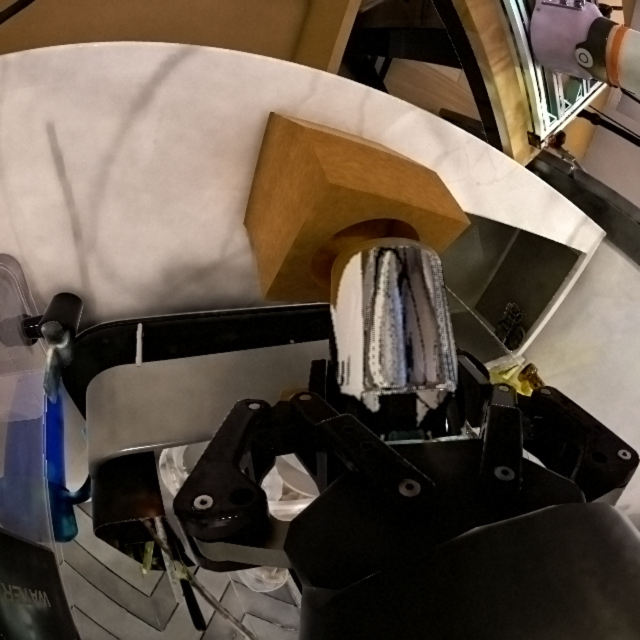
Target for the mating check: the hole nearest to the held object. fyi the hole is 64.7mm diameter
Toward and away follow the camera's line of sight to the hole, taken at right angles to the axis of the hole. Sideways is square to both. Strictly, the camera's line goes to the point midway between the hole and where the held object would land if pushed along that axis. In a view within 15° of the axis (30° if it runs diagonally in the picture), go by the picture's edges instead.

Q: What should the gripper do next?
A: Tilt the held object's back end 16.4° right and 6.7° toward the camera, pivoting on its leading end. Move the held object 10 mm left and 5 mm away from the camera. Then push it straight in.
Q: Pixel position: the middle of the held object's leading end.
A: [385, 260]
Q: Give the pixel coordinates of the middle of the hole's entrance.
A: [366, 259]
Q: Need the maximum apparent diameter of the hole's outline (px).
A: 114 px
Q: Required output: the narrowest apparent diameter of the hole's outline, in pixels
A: 65 px
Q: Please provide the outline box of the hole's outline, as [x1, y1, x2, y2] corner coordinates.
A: [310, 218, 419, 291]
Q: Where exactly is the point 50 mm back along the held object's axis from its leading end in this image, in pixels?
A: [392, 353]
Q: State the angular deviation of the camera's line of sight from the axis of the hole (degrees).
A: 56.3°
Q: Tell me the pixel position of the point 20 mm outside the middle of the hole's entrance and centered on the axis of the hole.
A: [377, 288]
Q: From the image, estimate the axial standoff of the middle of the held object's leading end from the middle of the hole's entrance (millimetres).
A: 8 mm
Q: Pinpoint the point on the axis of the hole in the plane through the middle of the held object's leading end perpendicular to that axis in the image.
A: [371, 271]
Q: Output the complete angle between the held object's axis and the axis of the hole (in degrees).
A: 17.7°
